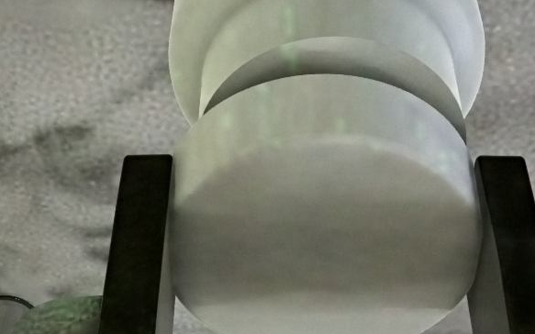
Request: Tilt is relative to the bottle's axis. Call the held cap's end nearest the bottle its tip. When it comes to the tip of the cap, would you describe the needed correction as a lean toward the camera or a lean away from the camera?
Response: Away
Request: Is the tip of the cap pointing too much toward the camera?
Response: Yes
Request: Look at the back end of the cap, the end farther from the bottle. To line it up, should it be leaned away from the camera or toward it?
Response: Toward it
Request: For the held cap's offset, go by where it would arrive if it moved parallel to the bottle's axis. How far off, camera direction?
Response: 5.8 mm too far from the camera.
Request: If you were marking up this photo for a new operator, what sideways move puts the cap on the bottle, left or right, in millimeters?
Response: Right, 2.1 mm
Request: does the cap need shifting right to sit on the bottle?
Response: yes
